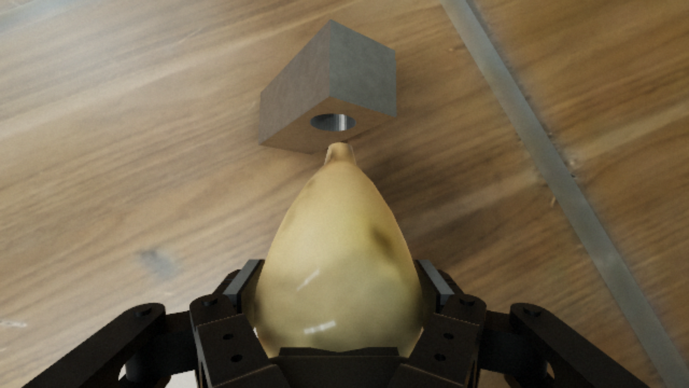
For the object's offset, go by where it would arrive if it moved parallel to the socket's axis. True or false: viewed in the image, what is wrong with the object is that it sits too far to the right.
True

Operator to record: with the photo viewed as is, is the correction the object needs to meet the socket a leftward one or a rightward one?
Leftward

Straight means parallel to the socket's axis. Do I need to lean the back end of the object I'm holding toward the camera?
No.

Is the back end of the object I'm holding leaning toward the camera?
Yes.
